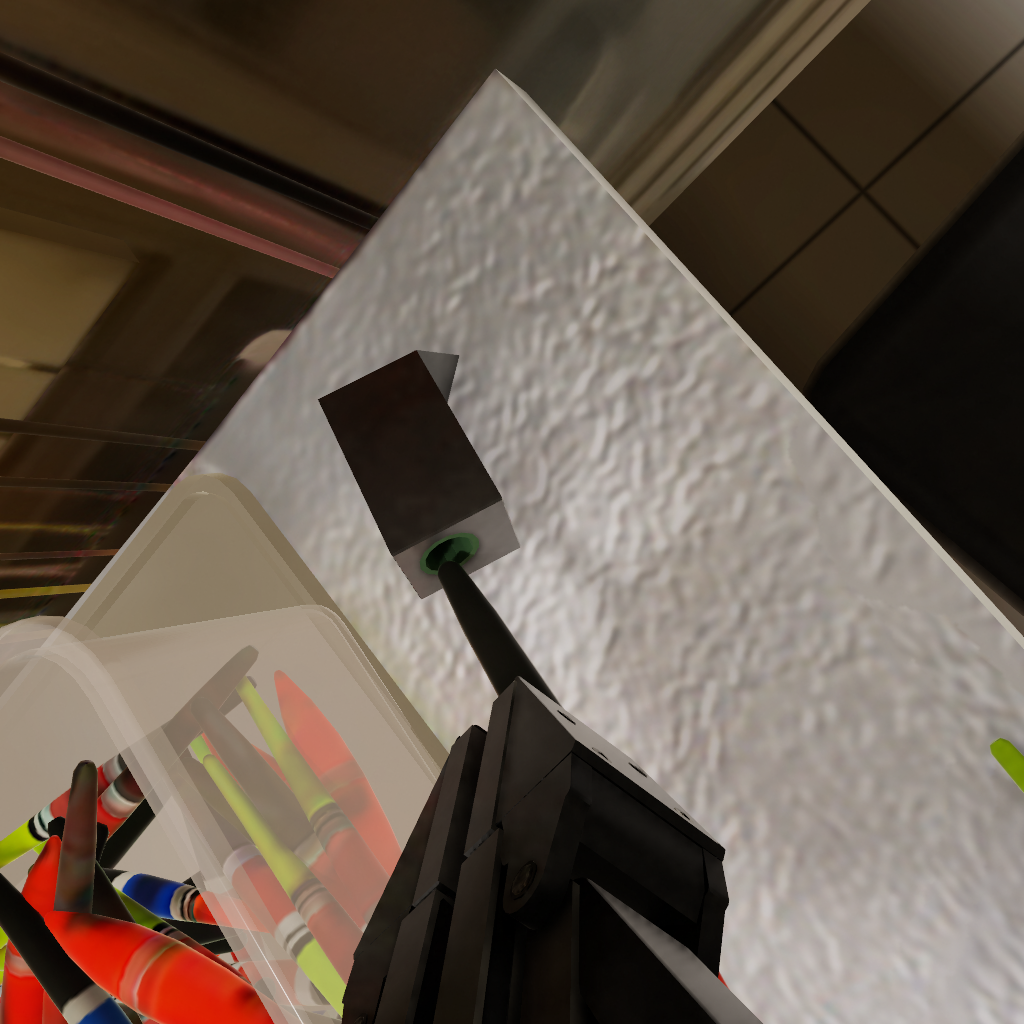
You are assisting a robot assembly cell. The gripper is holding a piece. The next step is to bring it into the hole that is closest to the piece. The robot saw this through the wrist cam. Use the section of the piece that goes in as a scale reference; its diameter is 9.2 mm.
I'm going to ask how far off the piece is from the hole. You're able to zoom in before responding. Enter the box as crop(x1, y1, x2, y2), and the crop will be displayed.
crop(310, 470, 550, 710)
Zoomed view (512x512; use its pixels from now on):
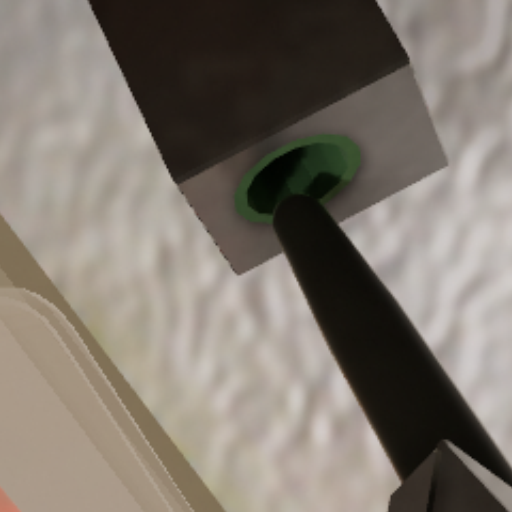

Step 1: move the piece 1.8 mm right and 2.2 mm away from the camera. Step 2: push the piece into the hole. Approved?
No. That move goes the wrong way. Tilt the piece's rear end 4° left, pivoting on its leading end. Move the piece 1.8 mm right and 2.2 mm toward the camera. Then guide it straight in.

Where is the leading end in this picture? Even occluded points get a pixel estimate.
[289, 204]

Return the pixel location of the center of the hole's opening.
[298, 179]

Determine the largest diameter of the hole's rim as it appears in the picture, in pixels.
113 px

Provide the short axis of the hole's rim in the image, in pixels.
57 px

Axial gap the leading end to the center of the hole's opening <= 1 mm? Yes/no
Yes

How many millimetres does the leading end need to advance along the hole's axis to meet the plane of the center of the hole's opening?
0.8 mm

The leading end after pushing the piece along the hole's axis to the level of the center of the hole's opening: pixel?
[286, 198]
